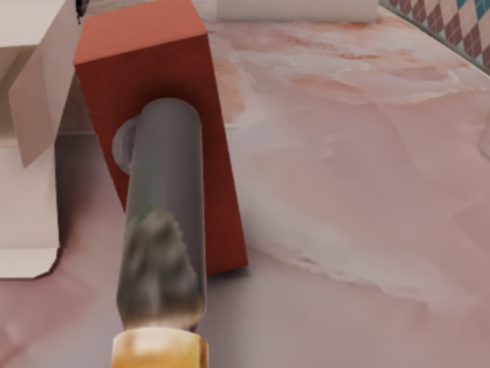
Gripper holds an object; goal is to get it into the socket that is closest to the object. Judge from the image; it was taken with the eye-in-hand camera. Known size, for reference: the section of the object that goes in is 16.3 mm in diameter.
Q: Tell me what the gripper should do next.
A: Tilt the object's rear end 8 deg right and 11 deg closer to the camera, pivoting on its leading end. Move the object 5.3 mm left and 8.9 mm farther from the camera. Then push it straight in.
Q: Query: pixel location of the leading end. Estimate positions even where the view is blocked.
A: [169, 121]
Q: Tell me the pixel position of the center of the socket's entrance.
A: [152, 148]
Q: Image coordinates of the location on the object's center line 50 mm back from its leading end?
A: [160, 300]
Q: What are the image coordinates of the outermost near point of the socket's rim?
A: [148, 119]
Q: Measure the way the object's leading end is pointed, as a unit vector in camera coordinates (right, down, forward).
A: [-0.02, -0.63, 0.78]
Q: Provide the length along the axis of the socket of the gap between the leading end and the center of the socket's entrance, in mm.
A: 2.5 mm
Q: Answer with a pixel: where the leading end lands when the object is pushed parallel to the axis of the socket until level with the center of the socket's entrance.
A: [168, 117]
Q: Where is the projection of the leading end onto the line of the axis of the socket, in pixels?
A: [153, 153]
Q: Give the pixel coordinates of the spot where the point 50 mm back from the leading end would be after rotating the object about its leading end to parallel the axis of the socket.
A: [196, 266]
